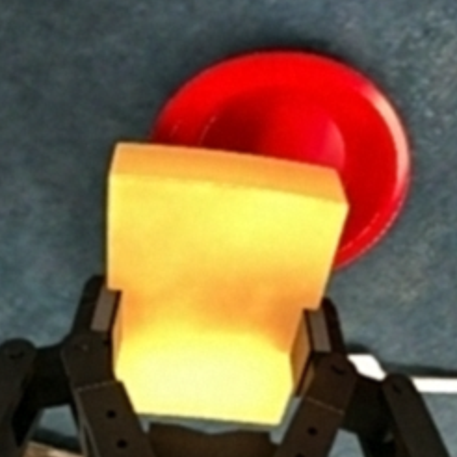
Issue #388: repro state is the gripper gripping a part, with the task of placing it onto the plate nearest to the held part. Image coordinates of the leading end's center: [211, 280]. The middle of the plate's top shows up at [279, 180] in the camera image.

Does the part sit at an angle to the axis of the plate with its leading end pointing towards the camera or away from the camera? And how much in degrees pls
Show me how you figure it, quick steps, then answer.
Leading end at [211, 280]
20 mm back along its center line: [210, 317]
If it were straight, that would be at [210, 319]
The difference has a component of 2.6 px towards the camera
At about 2.13 px/mm, that's 2.6 / 2.13 = 1.2 mm
Its rear end leans asin(1.2 / 20) = 3° that way, so its leading end points away from the camera
=> 3 degrees away
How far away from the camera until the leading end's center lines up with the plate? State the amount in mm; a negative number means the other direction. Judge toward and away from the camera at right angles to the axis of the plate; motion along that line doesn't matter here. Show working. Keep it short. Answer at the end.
Leading end at [211, 280], plate at [279, 180]
Gap along the axis ≈ 21.7 mm
Pushed straight on, it lands at [212, 244]
Its miss has a component of 60.3 px away from the camera
Scale that way ≈ 2.2 px/mm
Offset = 60.3 / 2.2 = 27.4 mm
=> -27.4
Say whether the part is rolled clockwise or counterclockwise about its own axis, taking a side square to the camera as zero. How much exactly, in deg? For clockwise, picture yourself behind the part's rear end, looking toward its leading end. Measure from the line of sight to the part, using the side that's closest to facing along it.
5 degrees clockwise
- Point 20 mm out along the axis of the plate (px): [284, 211]
